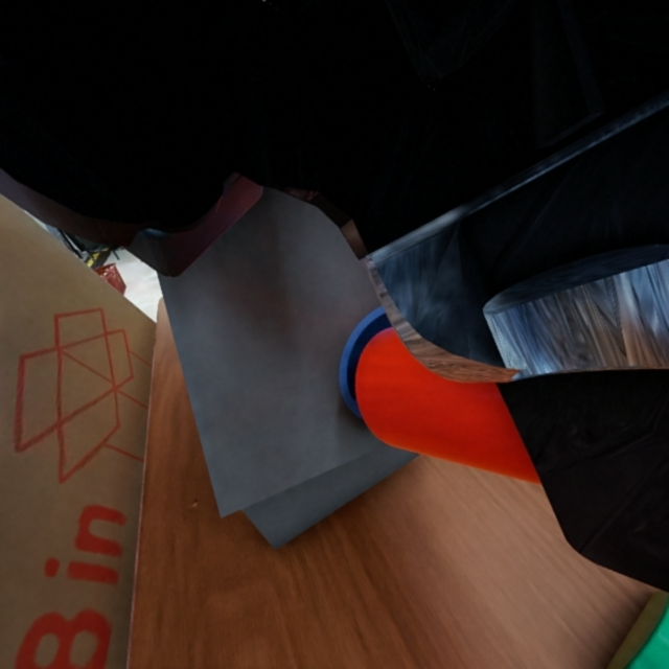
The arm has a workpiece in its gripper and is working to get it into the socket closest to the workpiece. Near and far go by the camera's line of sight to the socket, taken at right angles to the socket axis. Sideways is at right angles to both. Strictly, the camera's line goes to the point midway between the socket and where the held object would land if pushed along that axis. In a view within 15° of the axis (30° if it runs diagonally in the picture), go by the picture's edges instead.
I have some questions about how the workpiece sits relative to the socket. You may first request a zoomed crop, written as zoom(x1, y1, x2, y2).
zoom(270, 230, 560, 520)
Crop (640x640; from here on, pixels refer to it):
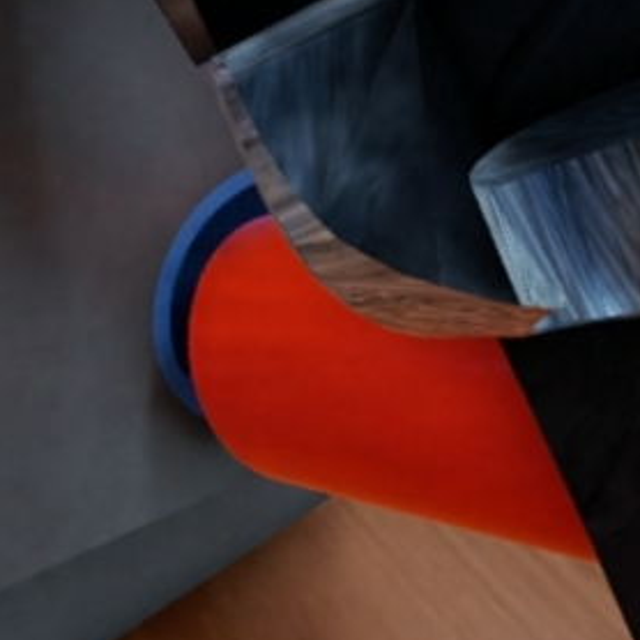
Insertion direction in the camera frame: [-0.45, -0.23, 0.86]
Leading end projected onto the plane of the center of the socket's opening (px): (255, 321)
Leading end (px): (293, 343)
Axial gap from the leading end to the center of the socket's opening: 7.2 mm
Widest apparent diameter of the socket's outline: 247 px
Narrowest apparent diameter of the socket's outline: 184 px
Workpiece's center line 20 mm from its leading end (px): (451, 342)

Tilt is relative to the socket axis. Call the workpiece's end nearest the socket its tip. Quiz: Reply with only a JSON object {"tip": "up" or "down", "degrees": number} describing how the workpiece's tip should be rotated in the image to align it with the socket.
{"tip": "up", "degrees": 21}

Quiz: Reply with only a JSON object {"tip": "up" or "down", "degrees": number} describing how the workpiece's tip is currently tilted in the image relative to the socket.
{"tip": "down", "degrees": 21}

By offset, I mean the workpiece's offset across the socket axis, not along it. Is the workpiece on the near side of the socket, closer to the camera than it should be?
Yes

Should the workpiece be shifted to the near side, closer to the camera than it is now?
No

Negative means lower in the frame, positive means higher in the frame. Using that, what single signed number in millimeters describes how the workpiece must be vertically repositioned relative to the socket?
+4.0 mm

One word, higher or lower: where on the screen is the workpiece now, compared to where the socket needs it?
lower
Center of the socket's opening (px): (277, 297)
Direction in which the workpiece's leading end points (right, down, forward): [-0.50, 0.15, 0.85]
